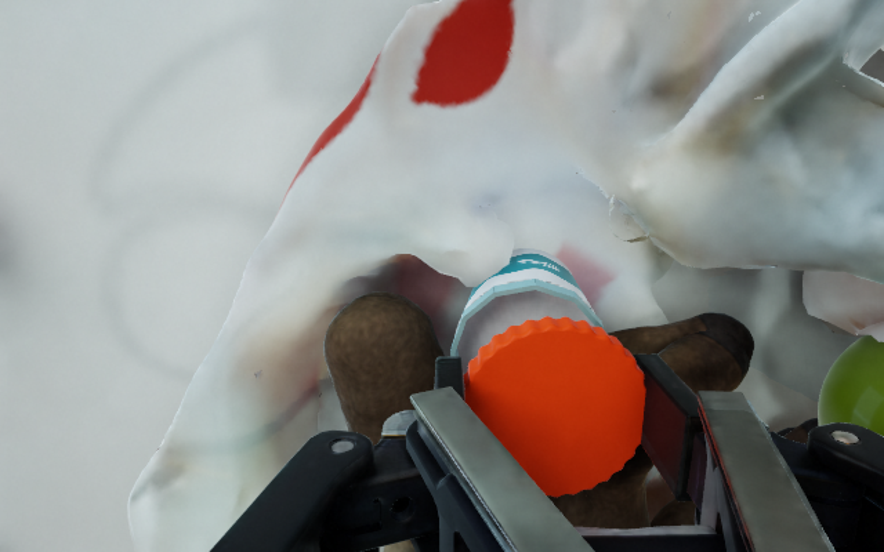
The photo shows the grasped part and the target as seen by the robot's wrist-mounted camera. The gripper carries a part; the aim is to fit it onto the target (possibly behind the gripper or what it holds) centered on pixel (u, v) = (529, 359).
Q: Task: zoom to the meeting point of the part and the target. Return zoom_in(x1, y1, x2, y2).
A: zoom_in(350, 170, 680, 500)
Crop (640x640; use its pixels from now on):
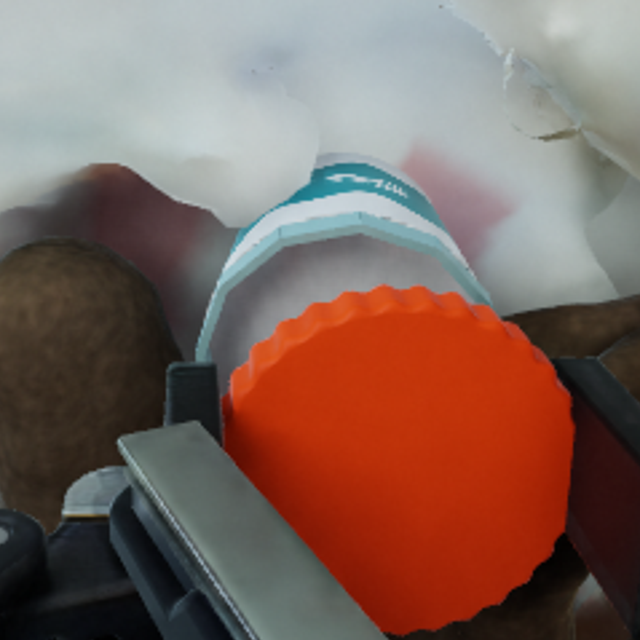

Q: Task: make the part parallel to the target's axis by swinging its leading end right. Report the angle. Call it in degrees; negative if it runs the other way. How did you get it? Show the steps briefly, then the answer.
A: Leading end at (387, 451)
10 mm back along its center line: (401, 487)
If it were straight, that would be at (392, 490)
The difference has a component of 9.2 px right
At about 7.48 px/mm, that's 9.2 / 7.48 = 1.2 mm
Its tail end leans asin(1.2 / 10) = 7° that way, so its leading end points left
=> 7

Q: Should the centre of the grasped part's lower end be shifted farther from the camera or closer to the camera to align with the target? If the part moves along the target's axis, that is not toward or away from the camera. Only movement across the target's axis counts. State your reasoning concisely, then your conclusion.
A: Leading end at (387, 451), target at (348, 368)
Gap along the axis ≈ 9.1 mm
Pushed straight on, it lands at (383, 420)
Its miss has a component of 53.8 px farther from the camera
Scale that way ≈ 5.95 px/mm
Offset = 53.8 / 5.95 = 9.0 mm
=> Closer
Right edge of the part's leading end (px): (568, 429)
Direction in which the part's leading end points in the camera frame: [-0.01, -0.28, 0.96]
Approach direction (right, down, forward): [0.11, -0.32, 0.94]
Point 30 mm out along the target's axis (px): (355, 477)
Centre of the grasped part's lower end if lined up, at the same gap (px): (350, 397)
